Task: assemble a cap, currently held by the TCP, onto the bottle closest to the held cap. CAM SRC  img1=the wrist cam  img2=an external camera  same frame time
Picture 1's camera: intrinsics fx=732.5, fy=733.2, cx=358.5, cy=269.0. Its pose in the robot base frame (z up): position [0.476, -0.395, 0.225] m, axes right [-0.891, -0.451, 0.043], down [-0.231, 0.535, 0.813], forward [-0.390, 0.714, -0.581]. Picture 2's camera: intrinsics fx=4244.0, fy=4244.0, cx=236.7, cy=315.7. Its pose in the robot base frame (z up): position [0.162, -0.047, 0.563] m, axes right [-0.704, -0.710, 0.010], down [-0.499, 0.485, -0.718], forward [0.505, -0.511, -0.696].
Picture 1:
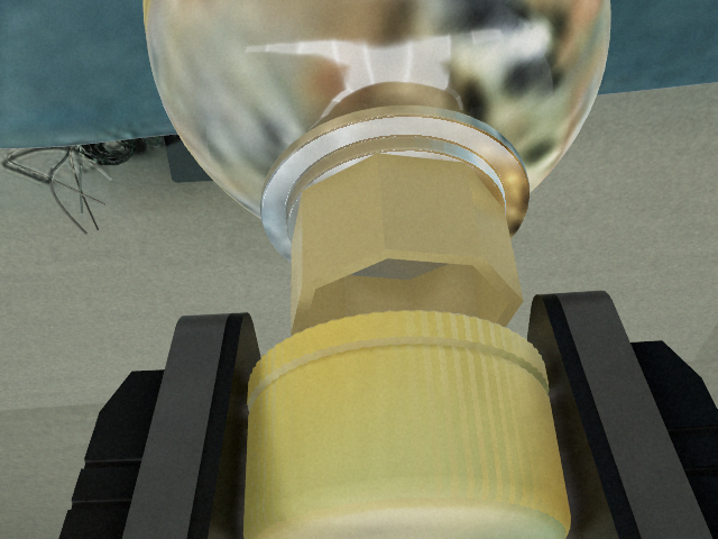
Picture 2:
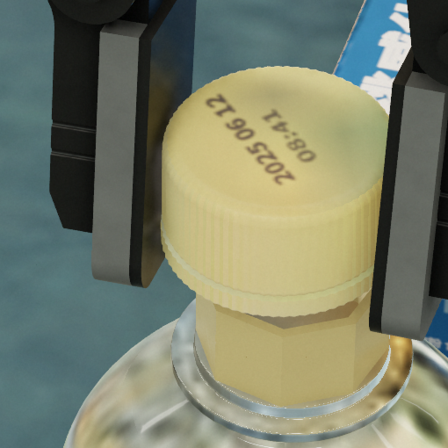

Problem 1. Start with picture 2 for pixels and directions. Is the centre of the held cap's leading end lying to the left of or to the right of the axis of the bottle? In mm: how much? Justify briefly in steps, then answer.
Leading end at (280, 235), bottle at (294, 268)
Gap along the axis ≈ 7.2 mm
Pushed straight on, it lands at (279, 276)
Its miss has a component of 14.5 px left
Scale that way ≈ 7.69 px/mm
Offset = 14.5 / 7.69 = 1.9 mm
Answer: 1.9 mm left

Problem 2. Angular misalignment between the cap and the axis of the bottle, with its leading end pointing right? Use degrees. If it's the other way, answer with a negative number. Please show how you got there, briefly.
Leading end at (280, 235)
10 mm back along its center line: (280, 177)
If it were straight, that would be at (281, 177)
The difference has a component of 1.0 px left
At about 7.86 px/mm, that's 1.0 / 7.86 = 0.1 mm
Its tail end leans asin(0.1 / 10) = 1° that way, so its leading end points right
Answer: 1

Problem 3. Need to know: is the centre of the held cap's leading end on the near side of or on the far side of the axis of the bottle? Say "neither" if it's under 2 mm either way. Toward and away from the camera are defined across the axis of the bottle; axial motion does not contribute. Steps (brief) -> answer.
Picture 2: leading end at (280, 235), bottle at (294, 268)
Picture 1: leading end at (396, 387), bottle at (404, 318)
Let g be the gap along the axis, d the offset away from picture 2's camera, and s the offset to the right in picture 2
s ≈ -1.9 mm
In picture 2 it looks 4.3 mm out along the axis: 0.73 g + 0.69 d = 4.3
In picture 1 it looks 7.1 mm out along the axis: 0.85 g - 0.51 d - 0.1 s = 7.1
Solving: g = 7.3 mm, d = -1.4 mm
Answer: neither
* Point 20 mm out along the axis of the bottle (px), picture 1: (422, 501)
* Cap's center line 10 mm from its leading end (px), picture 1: (402, 480)
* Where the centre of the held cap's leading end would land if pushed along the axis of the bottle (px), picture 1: (391, 327)

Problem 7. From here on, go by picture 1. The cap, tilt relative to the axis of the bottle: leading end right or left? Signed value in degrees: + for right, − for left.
1

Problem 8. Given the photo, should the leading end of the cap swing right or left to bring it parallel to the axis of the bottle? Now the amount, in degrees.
1 degree left

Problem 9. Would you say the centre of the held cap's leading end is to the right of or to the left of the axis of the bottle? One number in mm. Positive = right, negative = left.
-1.5

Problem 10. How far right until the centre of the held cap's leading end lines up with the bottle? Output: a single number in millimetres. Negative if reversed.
1.5
